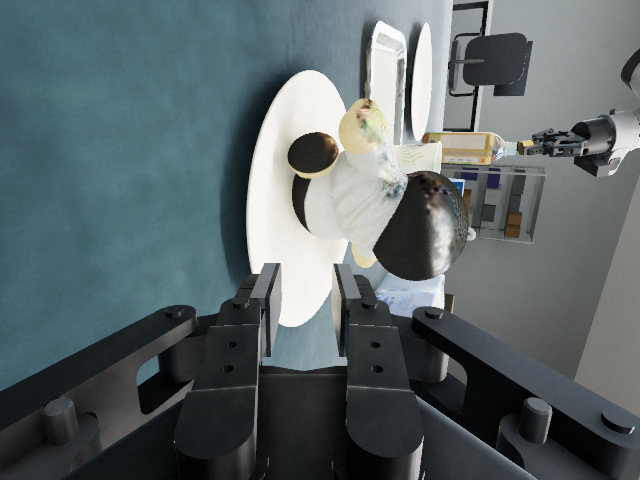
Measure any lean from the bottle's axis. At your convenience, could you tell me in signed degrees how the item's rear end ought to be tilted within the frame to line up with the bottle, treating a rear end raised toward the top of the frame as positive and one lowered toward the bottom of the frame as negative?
-11°
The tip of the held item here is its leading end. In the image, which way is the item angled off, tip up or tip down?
Tip down
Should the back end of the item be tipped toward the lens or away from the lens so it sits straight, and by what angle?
Toward the lens, 19°
